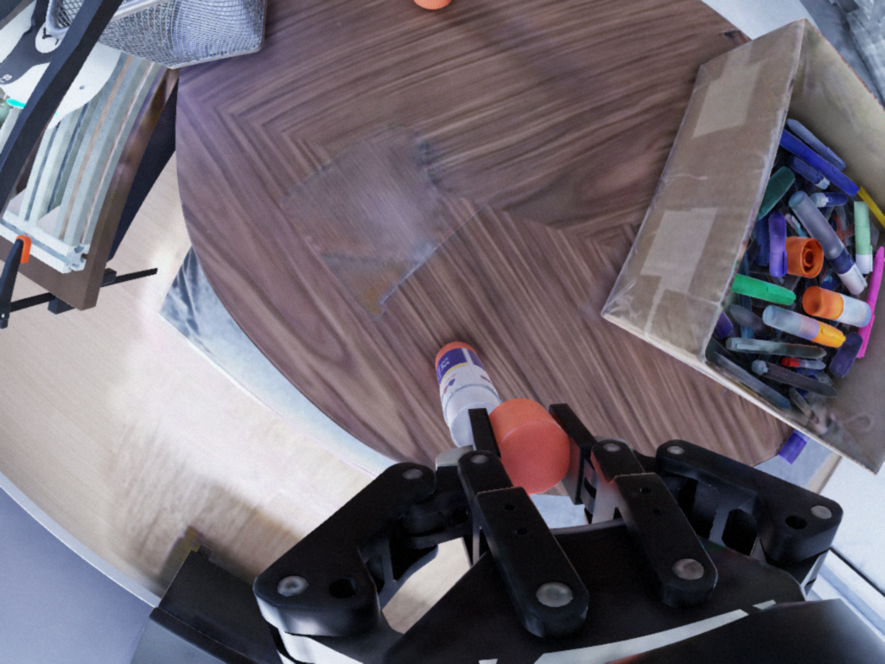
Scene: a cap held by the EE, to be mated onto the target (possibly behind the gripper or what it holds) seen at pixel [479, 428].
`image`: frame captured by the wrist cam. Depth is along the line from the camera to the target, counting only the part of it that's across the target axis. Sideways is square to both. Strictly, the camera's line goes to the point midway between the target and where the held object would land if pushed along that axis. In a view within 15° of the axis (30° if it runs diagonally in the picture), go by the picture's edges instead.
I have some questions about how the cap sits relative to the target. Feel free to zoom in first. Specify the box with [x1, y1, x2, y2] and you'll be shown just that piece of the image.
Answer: [390, 320, 580, 510]
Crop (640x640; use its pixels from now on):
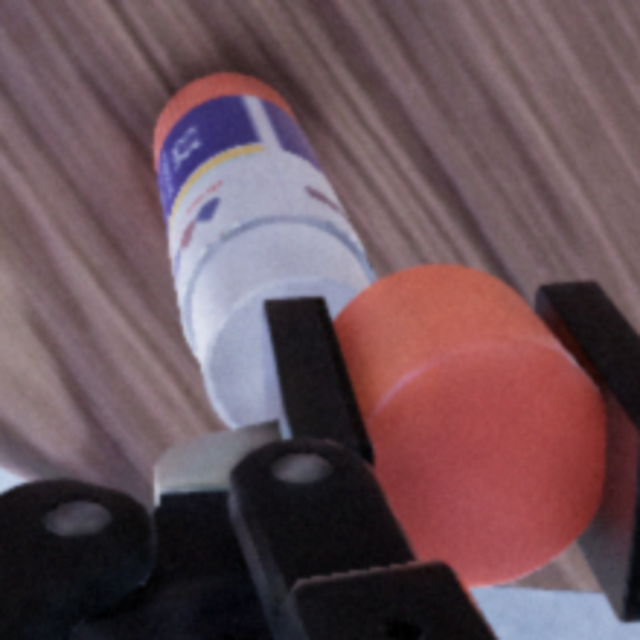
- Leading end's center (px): [431, 379]
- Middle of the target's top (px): [300, 365]
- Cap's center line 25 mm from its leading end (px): [485, 469]
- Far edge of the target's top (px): [334, 443]
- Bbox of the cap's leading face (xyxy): [311, 263, 547, 488]
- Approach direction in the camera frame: [-0.06, -0.21, 0.97]
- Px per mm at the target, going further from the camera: 7.3
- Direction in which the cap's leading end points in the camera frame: [-0.05, -0.14, 0.99]
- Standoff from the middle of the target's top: 18.5 mm
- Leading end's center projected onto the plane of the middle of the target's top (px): [398, 315]
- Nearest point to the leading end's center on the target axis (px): [323, 434]
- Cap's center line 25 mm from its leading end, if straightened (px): [486, 487]
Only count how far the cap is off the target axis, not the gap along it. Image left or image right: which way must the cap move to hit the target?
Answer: Image left
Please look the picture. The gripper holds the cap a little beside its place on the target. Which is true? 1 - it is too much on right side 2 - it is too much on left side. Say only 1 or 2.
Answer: 1
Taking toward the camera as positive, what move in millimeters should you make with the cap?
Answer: -1.1 mm
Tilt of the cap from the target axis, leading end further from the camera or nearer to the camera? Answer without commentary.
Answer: Further
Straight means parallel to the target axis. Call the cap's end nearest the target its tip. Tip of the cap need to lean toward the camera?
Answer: Yes
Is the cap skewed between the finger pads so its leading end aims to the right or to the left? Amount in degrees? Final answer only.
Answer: Left, 1°
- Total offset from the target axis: 13.4 mm
